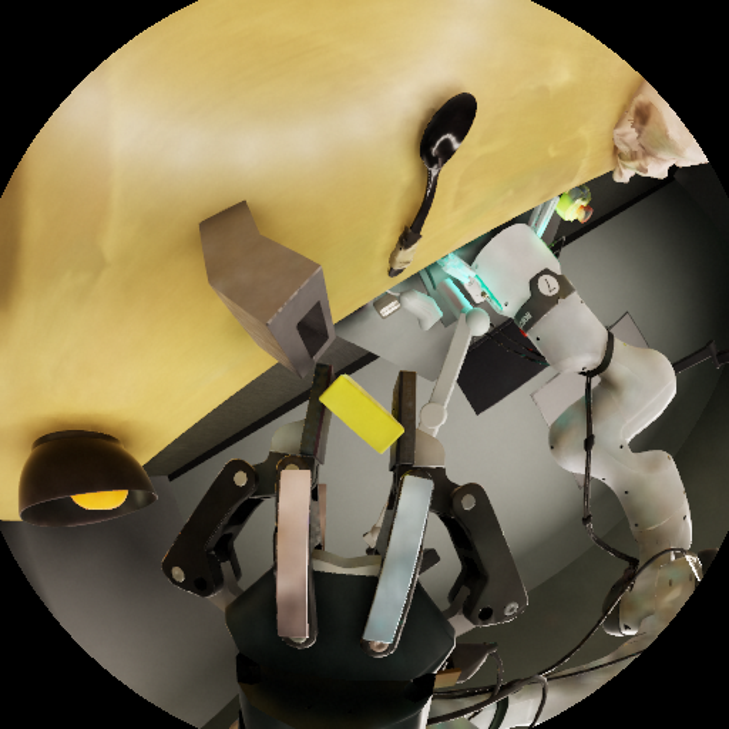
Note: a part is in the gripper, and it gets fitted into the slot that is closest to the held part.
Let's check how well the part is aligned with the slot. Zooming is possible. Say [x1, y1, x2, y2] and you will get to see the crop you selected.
[190, 240, 460, 510]
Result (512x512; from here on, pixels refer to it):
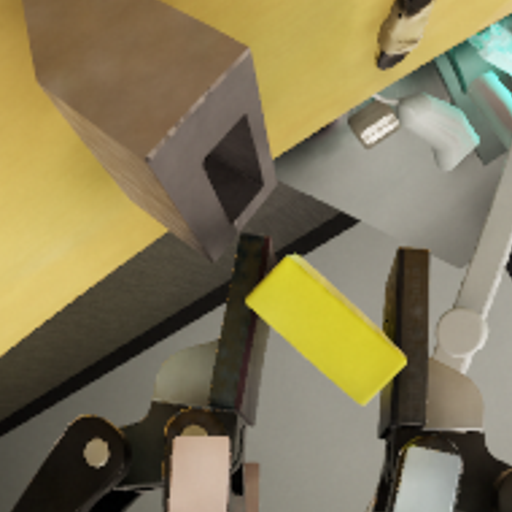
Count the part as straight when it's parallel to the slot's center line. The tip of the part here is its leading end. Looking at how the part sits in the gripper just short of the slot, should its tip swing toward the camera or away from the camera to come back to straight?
Its tip should swing 8° away from the camera.
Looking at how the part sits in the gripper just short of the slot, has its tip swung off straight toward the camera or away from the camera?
Its tip has swung 8° toward the camera.
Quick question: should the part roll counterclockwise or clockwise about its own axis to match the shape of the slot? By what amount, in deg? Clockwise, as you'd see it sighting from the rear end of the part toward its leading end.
14 deg clockwise
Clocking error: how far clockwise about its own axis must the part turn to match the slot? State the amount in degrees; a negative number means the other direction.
14
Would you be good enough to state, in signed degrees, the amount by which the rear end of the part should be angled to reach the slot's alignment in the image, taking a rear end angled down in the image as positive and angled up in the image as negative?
-9°
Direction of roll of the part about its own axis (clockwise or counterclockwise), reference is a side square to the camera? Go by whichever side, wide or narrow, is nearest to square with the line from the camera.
Counterclockwise
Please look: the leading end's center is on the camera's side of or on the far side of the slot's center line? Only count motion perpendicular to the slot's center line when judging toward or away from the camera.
Camera's side
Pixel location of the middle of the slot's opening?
(237, 175)
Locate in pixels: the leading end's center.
(273, 272)
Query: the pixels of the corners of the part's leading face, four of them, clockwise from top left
(285, 248), (299, 253), (265, 290), (239, 298)
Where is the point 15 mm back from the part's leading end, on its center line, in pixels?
(328, 323)
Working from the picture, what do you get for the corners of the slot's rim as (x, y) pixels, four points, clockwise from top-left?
(246, 110), (264, 185), (231, 226), (201, 162)
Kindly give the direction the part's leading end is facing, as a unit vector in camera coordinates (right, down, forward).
[-0.73, -0.68, 0.05]
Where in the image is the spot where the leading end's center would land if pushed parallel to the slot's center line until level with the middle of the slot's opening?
(196, 216)
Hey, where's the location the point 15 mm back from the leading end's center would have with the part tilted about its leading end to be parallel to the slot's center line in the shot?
(334, 315)
